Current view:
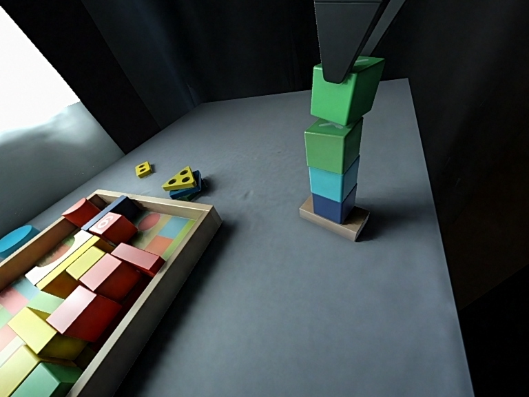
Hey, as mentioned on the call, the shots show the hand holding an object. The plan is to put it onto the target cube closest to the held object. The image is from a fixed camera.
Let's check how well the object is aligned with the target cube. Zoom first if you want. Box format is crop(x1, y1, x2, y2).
crop(300, 40, 420, 160)
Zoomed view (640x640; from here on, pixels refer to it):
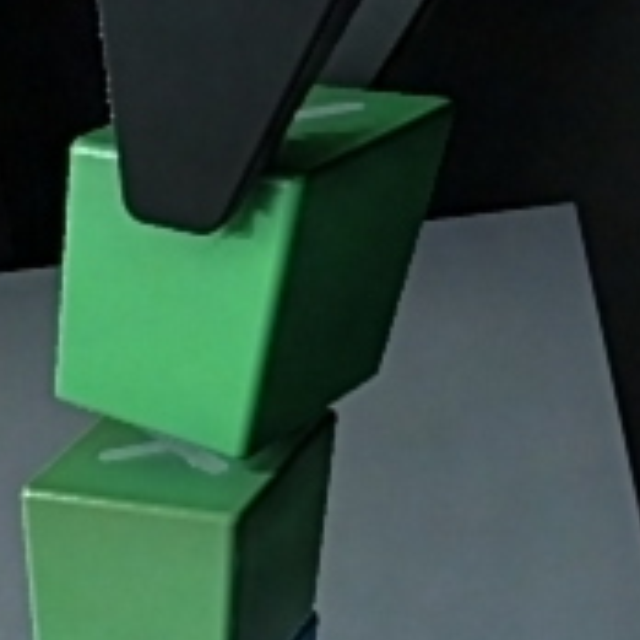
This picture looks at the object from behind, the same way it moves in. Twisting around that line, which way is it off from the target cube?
Clockwise.
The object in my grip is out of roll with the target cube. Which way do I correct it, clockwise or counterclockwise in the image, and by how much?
Counterclockwise, by 10°.
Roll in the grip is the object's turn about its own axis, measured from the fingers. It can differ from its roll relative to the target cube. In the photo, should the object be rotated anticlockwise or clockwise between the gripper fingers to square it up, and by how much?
It should be rotated 11° anticlockwise between the fingers.
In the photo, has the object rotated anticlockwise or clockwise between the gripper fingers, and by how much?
It has rotated 11° clockwise between the fingers.
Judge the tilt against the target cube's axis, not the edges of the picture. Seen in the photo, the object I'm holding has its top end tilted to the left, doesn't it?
No
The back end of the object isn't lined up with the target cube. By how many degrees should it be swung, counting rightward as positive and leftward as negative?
-7°
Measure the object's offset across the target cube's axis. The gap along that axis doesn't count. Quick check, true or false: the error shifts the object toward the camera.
False
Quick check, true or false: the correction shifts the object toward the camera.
True
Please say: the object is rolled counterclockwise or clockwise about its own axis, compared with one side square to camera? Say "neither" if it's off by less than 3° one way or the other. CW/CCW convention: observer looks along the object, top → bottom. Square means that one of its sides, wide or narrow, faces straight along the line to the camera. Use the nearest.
Clockwise
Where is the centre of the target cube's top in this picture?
(176, 446)
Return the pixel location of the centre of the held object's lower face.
(212, 388)
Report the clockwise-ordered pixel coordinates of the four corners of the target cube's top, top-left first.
(13, 488), (125, 389), (344, 402), (241, 518)
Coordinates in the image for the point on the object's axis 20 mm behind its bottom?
(243, 215)
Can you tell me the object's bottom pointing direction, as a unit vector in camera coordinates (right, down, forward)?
[0.11, 0.67, 0.73]
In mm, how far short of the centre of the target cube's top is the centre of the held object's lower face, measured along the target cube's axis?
3 mm
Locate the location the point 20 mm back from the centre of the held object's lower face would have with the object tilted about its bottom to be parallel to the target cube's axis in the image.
(218, 215)
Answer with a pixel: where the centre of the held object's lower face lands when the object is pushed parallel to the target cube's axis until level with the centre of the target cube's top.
(211, 408)
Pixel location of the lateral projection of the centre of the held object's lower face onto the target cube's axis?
(176, 426)
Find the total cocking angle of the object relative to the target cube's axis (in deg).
8°
